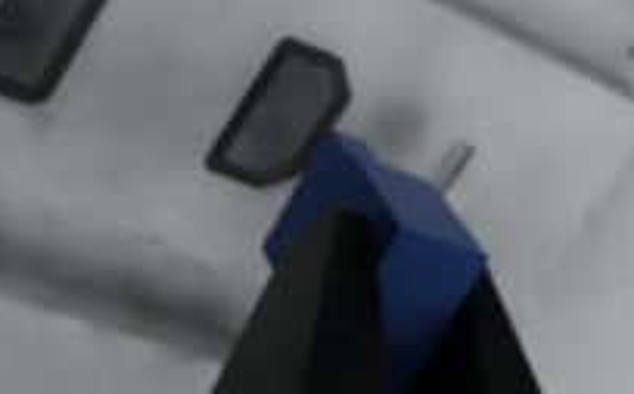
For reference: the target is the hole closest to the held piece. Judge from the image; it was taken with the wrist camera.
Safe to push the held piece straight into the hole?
No. Tilt the held piece's tail end 5° left and 2° away from the camera, pivoting on its leading end. Then push it straight in.

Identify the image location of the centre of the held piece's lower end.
x=320, y=196

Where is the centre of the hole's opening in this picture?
x=285, y=118

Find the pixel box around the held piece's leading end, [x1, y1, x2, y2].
[262, 127, 369, 256]

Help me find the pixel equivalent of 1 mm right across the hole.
7.2

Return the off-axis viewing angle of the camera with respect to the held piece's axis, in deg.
35

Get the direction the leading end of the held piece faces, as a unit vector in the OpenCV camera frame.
[-0.33, -0.32, 0.89]

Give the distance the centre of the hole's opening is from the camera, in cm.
17.0 cm

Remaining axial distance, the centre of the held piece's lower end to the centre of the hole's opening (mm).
19.3 mm

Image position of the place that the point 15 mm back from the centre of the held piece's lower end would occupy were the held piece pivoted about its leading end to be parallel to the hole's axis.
x=351, y=270

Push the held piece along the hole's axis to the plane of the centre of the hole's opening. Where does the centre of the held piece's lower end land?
x=288, y=118

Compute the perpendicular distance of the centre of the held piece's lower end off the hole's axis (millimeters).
0.4
